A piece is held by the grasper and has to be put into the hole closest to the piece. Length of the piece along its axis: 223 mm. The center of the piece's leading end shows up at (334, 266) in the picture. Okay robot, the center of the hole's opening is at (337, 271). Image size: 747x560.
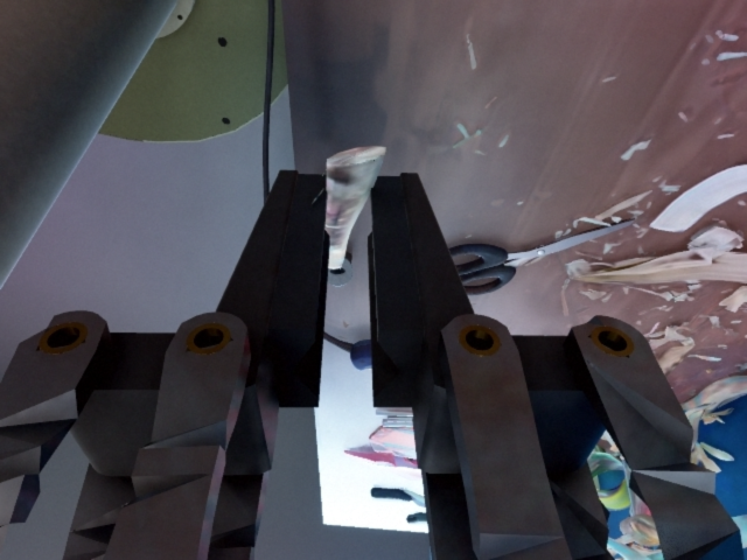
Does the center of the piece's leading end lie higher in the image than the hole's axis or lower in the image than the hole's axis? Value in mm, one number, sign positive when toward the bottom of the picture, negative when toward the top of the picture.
-2.8
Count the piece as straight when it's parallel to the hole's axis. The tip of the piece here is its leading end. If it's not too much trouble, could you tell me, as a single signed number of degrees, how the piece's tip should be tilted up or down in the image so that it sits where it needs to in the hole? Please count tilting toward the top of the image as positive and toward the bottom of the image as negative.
+4°
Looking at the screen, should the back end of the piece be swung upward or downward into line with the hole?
downward
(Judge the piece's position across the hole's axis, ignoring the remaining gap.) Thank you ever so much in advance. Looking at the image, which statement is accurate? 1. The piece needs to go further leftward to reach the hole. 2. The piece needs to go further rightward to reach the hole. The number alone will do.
2
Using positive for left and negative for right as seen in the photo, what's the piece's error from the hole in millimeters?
+2.1 mm
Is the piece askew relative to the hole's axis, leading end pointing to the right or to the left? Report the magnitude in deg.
Left, 1°
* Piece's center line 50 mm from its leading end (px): (336, 257)
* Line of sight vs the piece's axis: 5°
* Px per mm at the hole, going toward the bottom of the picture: 1.4
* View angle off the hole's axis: 1°
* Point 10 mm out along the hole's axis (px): (337, 270)
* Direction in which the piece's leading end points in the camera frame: [-0.10, 0.06, 0.99]
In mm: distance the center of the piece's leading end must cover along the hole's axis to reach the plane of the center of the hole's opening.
Can't tell exactly when looking along the axis: roughly 0 to 29 mm. A look from the side would settle it.
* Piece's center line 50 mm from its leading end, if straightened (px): (335, 263)
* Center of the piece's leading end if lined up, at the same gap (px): (337, 270)
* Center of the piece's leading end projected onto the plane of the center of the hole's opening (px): (334, 266)
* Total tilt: 4°
